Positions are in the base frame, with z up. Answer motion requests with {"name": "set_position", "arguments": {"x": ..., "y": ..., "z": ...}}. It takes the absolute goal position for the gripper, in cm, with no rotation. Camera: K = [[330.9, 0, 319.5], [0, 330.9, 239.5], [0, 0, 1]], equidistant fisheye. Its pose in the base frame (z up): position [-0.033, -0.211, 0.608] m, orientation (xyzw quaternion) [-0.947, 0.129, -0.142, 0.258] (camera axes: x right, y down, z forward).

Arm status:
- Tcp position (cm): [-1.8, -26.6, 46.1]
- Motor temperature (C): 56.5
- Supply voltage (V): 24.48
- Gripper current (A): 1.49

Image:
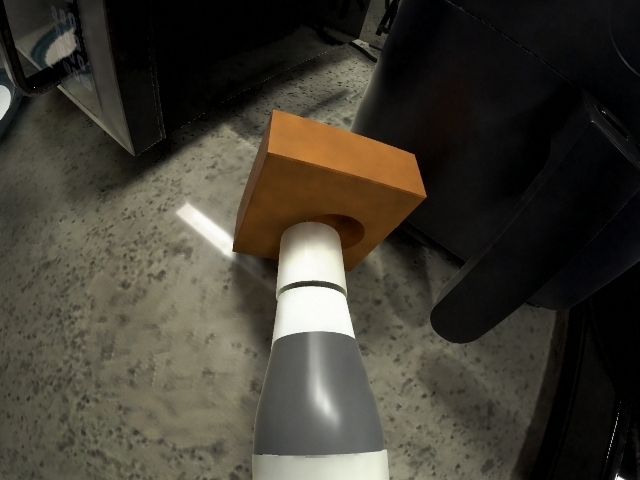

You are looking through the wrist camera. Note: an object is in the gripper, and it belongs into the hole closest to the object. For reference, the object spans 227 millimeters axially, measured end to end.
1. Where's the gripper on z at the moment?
46.1 cm
